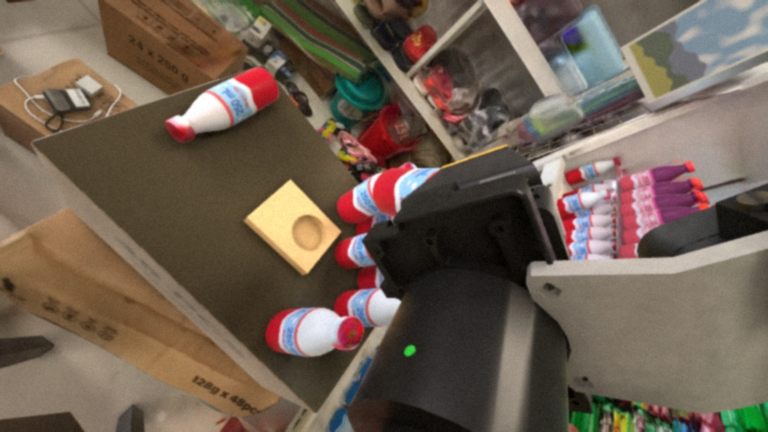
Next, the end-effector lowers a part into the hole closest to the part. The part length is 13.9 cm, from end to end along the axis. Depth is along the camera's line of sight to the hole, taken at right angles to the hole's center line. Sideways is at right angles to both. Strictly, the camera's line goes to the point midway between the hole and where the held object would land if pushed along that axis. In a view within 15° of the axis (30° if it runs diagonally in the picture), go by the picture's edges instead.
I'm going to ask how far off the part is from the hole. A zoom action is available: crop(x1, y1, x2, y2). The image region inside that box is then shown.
crop(250, 140, 430, 320)
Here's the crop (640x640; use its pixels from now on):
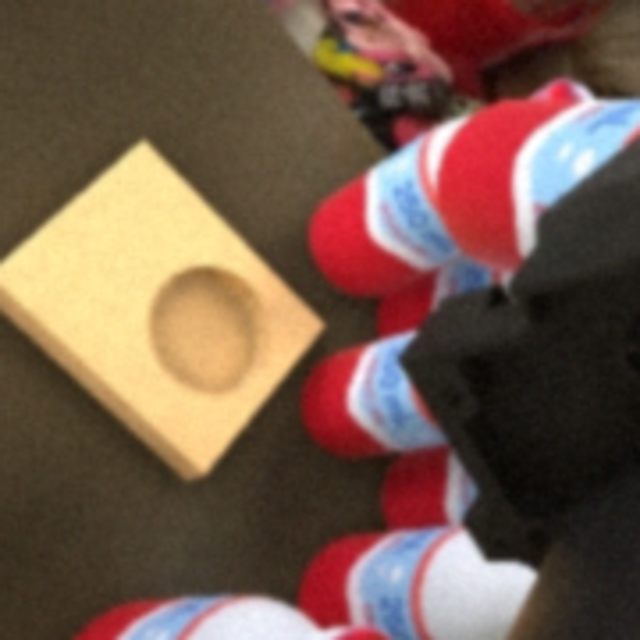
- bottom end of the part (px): (506, 184)
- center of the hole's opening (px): (211, 329)
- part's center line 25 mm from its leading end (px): (553, 191)
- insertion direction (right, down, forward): [-0.61, 0.28, 0.74]
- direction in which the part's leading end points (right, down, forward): [-0.45, -0.14, 0.88]
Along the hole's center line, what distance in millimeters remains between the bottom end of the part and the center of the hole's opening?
Can't tell exactly from this far: probably 118 to 158 mm. A closer look would help.
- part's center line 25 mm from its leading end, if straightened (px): (567, 151)
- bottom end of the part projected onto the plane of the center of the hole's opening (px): (267, 314)
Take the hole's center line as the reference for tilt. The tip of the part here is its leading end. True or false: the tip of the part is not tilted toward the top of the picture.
False
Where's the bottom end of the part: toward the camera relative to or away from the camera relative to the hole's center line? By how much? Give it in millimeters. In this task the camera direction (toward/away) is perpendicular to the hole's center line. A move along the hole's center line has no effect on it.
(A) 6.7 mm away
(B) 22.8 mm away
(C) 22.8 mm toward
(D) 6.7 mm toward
B
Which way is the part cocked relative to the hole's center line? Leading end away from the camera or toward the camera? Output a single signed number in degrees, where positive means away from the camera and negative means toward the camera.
22
